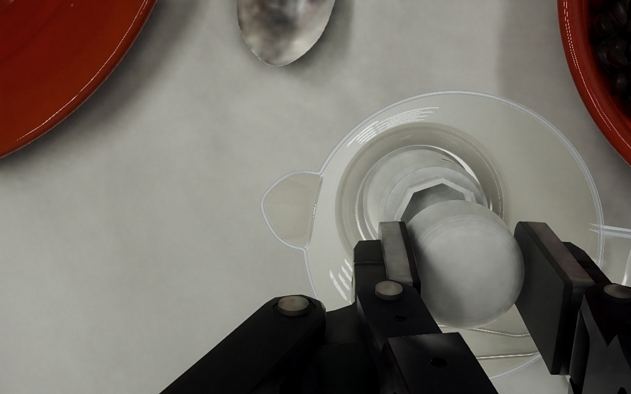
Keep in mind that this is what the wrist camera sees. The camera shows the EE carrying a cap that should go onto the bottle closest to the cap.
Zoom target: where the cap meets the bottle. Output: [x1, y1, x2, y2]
[330, 160, 550, 380]
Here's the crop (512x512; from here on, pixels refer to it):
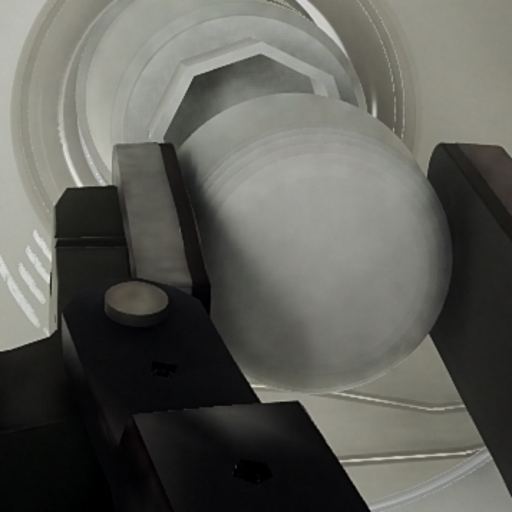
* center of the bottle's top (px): (253, 143)
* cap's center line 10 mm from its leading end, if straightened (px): (305, 251)
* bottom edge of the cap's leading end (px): (287, 370)
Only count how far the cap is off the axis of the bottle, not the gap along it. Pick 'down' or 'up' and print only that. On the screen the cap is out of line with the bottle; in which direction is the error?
down
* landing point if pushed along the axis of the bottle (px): (261, 197)
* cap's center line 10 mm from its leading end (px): (308, 255)
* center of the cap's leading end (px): (291, 233)
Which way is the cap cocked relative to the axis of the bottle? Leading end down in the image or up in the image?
up
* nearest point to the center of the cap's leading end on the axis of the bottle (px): (282, 172)
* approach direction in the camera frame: [0.06, -0.09, 0.99]
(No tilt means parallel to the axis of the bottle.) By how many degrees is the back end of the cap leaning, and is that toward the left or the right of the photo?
2°, toward the right.
